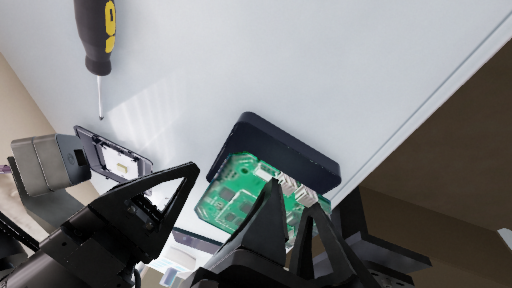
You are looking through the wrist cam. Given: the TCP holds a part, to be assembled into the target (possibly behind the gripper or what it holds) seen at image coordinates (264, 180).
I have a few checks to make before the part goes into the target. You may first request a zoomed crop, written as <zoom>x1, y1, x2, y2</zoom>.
<zoom>160, 68, 380, 288</zoom>
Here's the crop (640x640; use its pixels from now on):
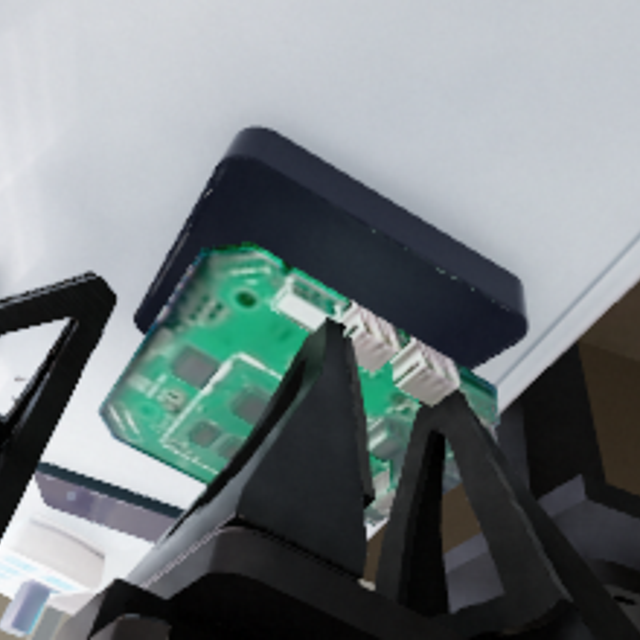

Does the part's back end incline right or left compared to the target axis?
right

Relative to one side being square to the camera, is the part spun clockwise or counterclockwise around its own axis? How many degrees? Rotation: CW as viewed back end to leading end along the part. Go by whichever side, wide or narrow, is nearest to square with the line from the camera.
clockwise, 24°

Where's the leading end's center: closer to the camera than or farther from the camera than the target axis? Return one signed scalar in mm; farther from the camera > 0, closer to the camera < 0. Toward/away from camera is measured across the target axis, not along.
7

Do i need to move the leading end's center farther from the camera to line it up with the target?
no

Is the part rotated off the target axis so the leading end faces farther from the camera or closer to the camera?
farther

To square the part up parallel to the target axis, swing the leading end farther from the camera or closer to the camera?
closer
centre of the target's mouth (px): [304, 327]
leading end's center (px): [283, 413]
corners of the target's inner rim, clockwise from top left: [232, 147], [538, 327], [349, 441], [130, 327]
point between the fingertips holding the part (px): [383, 363]
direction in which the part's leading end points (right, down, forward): [0.15, -0.50, 0.85]
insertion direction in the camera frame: [0.25, -0.63, 0.74]
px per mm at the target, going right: 2.8
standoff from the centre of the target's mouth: 30 mm
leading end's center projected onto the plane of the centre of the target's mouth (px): [303, 340]
